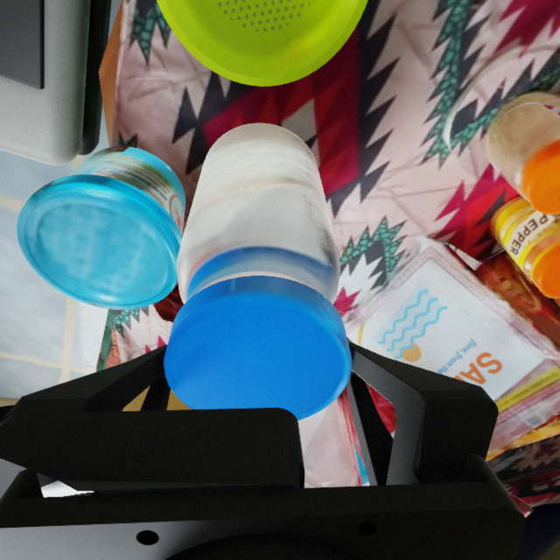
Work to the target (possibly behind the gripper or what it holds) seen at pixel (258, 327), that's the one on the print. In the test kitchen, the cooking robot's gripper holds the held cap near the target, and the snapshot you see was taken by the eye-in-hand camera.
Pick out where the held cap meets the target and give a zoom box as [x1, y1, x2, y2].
[70, 170, 380, 480]
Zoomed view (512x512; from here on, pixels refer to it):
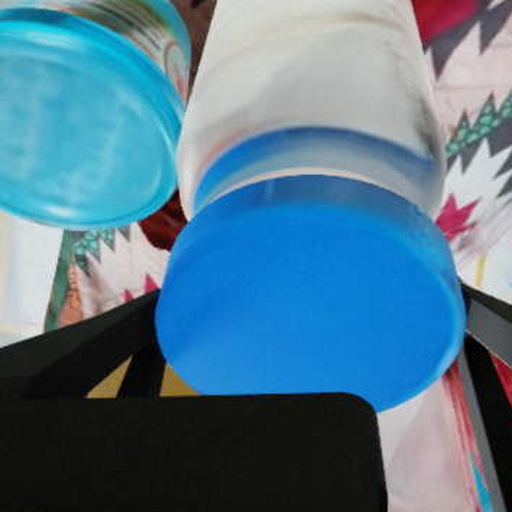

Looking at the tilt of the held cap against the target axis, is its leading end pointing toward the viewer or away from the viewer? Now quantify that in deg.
2.5° away

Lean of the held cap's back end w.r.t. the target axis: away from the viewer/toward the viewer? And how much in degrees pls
2.5° toward

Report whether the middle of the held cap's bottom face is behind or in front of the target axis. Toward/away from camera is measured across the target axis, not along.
in front

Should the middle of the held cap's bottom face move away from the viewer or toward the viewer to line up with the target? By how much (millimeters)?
6 mm away
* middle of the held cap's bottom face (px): (312, 287)
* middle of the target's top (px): (311, 260)
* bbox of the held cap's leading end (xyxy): [168, 174, 454, 372]
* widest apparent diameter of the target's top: 246 px
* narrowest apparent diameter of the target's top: 167 px
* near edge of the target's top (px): (312, 166)
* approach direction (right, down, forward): [-0.03, -0.65, 0.76]
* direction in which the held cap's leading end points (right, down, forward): [-0.03, -0.62, 0.79]

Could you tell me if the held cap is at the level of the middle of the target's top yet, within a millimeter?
no
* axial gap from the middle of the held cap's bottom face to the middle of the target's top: 15 mm
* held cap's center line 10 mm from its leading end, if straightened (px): (312, 316)
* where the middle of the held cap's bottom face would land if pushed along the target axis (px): (313, 247)
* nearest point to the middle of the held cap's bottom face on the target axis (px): (310, 300)
